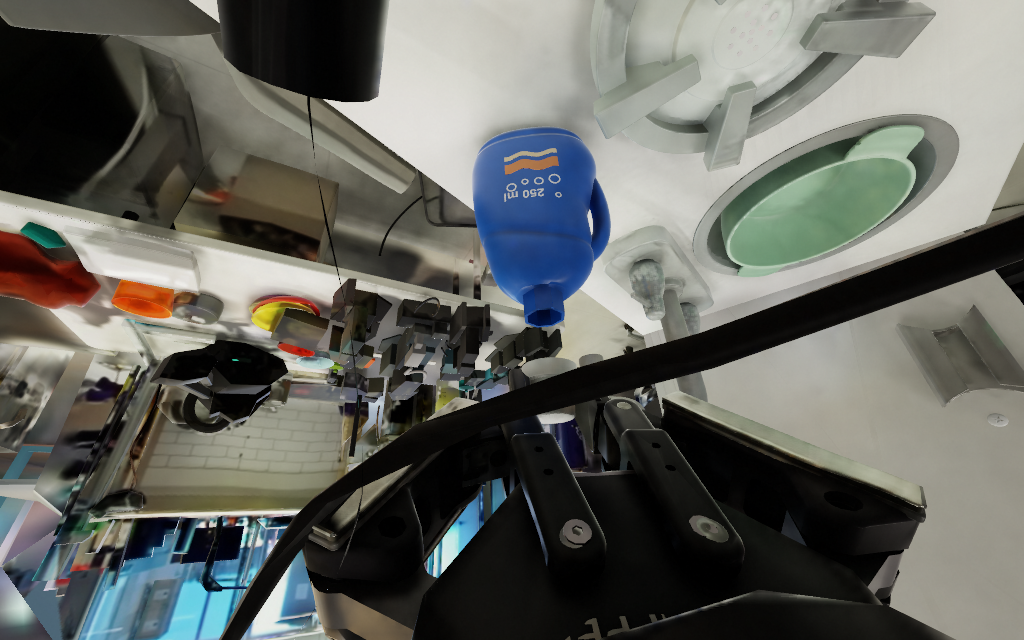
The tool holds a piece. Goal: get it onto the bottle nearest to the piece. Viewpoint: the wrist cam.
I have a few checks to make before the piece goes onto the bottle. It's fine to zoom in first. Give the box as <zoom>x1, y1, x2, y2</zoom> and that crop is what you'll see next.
<zoom>460, 270, 630, 440</zoom>
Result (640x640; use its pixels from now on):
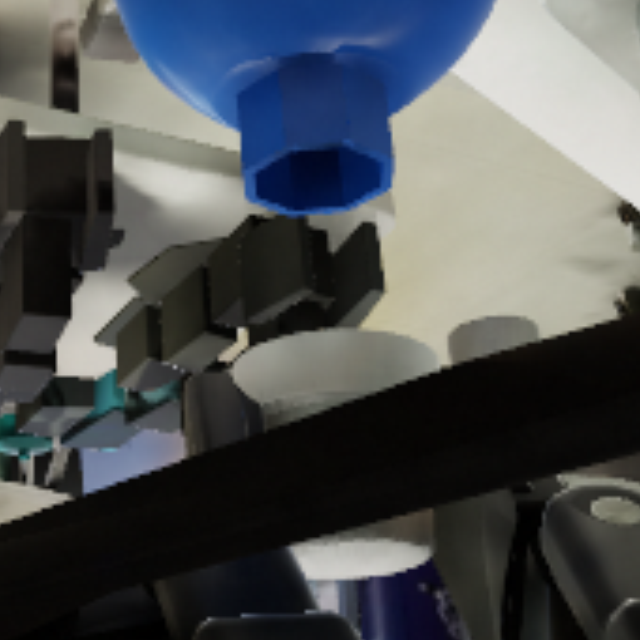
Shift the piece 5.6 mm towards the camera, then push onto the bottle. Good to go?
Yes. It's already straight, so go ahead.
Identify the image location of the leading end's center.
(334, 364)
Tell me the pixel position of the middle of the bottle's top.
(318, 180)
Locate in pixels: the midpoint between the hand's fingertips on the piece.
(328, 434)
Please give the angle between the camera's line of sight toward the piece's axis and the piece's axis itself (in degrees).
70 degrees
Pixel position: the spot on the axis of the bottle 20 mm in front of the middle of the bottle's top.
(334, 329)
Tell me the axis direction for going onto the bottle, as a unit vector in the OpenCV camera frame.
[-0.05, -0.88, 0.47]
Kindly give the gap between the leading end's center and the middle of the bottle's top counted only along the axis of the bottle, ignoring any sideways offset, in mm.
22.3 mm
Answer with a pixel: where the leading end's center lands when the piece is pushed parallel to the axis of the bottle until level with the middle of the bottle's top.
(317, 201)
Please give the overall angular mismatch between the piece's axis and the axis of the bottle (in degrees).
1 degree
